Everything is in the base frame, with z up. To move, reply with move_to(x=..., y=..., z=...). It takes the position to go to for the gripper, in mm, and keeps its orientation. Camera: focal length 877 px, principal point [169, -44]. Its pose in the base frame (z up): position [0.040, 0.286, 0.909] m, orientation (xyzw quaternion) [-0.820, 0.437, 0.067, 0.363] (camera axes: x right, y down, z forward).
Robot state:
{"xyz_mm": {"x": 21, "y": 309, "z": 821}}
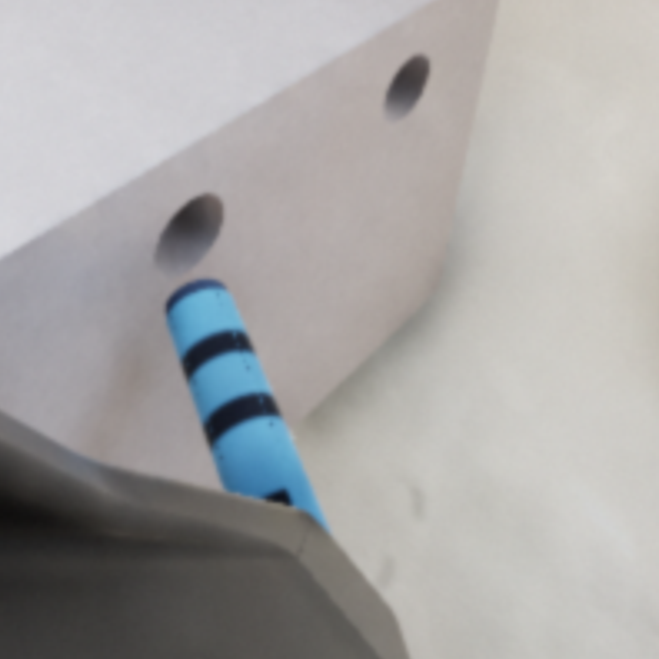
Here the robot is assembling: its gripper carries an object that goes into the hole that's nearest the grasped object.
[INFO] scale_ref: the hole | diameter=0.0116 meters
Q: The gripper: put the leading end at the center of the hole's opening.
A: move_to(x=26, y=315, z=819)
